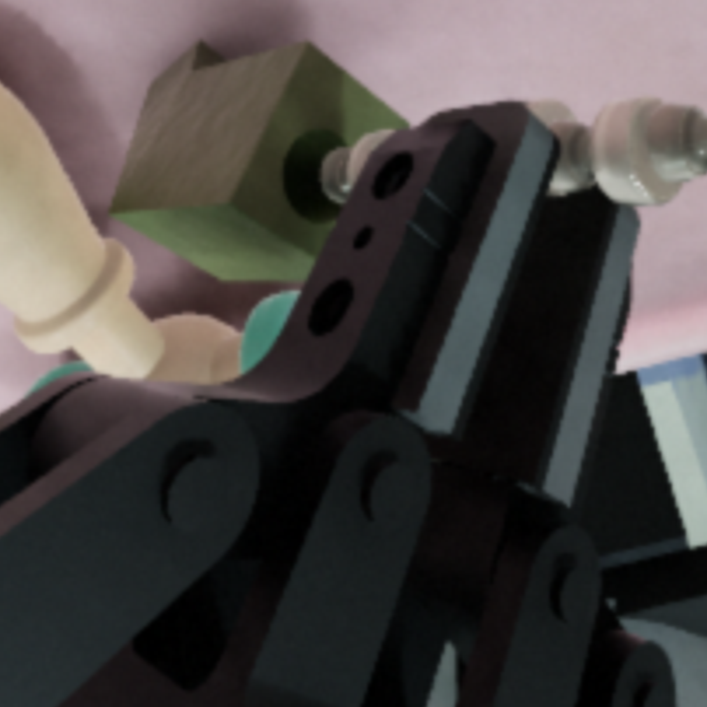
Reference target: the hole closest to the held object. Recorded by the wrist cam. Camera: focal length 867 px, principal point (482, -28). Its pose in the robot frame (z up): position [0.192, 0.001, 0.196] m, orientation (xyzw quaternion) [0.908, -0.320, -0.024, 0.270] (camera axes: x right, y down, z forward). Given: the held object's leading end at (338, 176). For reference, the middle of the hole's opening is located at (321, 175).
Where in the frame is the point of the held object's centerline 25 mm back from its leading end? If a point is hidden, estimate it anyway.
(436, 167)

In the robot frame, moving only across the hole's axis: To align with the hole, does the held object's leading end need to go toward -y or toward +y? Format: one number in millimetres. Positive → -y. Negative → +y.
-1.7

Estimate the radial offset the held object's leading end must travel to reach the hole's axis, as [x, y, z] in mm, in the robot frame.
[-0.4, 1.7, 0.6]

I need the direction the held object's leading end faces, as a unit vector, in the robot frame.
[-0.82, -0.05, -0.56]

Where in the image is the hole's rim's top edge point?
(318, 128)

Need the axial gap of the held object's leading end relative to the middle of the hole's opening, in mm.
2.5

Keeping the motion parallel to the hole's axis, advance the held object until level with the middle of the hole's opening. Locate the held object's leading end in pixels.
(329, 177)

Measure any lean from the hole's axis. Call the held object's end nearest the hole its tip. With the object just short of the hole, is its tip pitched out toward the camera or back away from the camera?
Back away from the camera

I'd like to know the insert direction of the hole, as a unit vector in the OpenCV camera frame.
[-0.74, 0.22, 0.63]

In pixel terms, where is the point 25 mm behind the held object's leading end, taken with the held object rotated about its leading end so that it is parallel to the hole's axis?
(444, 164)

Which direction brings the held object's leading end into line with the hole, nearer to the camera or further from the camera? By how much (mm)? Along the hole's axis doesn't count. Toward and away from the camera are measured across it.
1.8 mm nearer

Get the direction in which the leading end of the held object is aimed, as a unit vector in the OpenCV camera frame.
[-0.70, 0.21, 0.68]

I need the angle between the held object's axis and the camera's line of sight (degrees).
35

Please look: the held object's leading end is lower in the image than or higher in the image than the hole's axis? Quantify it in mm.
0.4 mm lower

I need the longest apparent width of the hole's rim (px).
95

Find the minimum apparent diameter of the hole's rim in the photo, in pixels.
74

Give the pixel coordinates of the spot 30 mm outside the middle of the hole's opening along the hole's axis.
(447, 161)
